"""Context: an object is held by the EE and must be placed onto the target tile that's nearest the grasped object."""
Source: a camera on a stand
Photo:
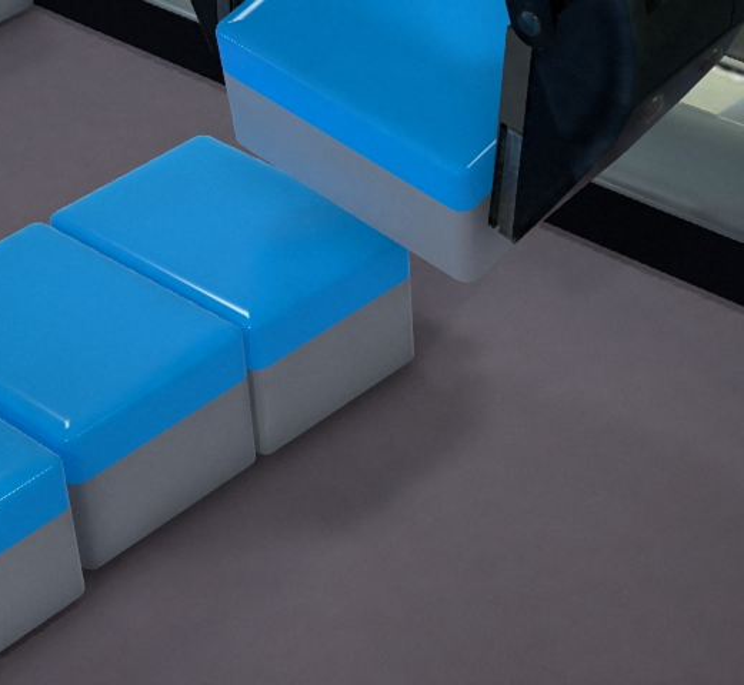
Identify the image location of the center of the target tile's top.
(224, 219)

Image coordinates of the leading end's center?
(420, 147)

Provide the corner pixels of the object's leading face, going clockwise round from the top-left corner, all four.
(230, 143), (376, 17), (616, 151), (469, 292)

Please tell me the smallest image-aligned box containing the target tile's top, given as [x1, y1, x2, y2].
[42, 127, 413, 327]

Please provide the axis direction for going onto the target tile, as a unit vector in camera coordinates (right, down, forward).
[0.08, 0.81, 0.58]

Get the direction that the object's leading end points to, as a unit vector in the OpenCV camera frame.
[0.11, 0.60, 0.79]

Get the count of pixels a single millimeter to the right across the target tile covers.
6.1

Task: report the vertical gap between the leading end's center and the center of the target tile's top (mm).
10.0

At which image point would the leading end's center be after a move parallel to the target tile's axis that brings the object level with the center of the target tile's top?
(422, 199)

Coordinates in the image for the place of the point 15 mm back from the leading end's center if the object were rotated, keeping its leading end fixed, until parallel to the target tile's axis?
(416, 65)

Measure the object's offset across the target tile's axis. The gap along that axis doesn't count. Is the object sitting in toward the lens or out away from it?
out

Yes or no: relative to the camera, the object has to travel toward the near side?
Yes

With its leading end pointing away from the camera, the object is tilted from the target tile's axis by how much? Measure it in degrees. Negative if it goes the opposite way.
16.9

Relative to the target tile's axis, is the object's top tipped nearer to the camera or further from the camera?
Nearer

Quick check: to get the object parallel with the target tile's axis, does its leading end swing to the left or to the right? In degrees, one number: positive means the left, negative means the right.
2.7

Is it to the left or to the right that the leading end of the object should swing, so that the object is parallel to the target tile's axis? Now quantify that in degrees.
2.7° left

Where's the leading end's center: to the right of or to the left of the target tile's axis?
Right

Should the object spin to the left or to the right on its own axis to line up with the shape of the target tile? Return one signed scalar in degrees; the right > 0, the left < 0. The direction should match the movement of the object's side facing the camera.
-1.4
